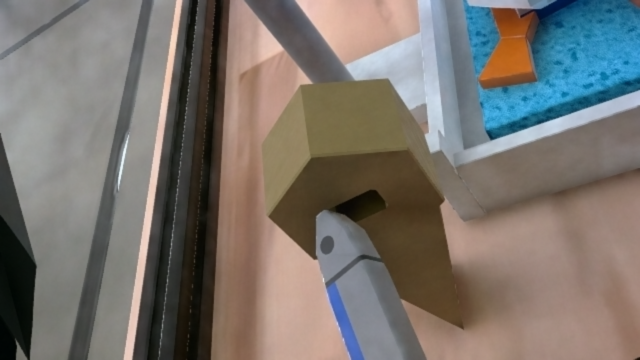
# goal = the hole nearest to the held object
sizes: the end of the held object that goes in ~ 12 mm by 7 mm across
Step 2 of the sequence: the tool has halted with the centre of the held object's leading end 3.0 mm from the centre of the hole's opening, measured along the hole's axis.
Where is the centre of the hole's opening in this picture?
[356, 209]

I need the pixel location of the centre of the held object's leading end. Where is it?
[329, 214]

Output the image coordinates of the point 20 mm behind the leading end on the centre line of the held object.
[361, 294]

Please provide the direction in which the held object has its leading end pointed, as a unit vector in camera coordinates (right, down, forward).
[-0.31, -0.76, 0.57]

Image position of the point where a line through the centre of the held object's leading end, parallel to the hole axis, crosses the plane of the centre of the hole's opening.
[328, 204]

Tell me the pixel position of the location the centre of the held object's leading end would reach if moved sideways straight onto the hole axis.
[358, 219]

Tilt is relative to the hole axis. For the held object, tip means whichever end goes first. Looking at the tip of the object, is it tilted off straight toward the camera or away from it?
Toward

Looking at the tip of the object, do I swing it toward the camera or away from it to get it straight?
Away

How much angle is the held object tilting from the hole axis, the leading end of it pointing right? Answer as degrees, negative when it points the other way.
-11

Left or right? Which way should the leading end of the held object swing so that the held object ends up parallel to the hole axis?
right

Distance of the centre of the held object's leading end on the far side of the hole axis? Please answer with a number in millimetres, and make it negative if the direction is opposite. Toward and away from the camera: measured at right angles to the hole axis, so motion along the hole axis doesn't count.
-3.1

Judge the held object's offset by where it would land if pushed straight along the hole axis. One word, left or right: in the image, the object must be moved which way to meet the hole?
right

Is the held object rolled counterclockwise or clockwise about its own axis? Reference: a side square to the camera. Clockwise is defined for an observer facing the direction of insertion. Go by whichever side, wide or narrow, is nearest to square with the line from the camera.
counterclockwise

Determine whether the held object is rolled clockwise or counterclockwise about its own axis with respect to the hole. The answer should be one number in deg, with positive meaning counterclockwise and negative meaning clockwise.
18

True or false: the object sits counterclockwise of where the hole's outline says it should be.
True.

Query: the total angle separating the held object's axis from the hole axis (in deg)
14
